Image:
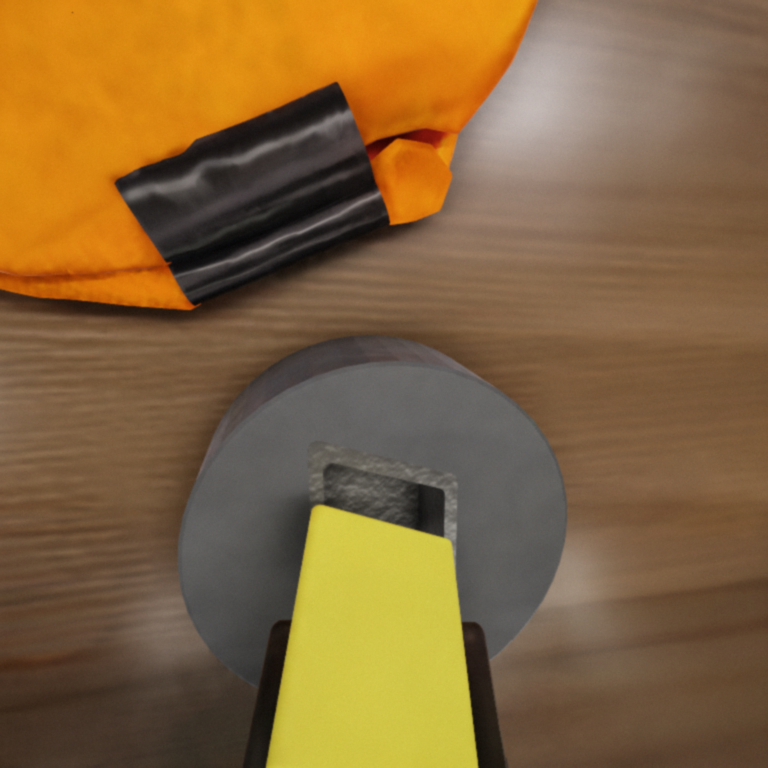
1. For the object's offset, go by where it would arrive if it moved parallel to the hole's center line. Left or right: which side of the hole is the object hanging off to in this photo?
left
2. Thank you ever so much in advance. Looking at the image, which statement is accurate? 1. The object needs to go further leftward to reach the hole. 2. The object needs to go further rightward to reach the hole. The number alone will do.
2
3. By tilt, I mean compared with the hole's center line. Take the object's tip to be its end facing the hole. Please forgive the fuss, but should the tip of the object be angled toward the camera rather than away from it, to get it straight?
No
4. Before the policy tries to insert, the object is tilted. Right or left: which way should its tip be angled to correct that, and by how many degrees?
Left, 16 degrees
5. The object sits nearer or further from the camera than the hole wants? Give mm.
Nearer, 3 mm.
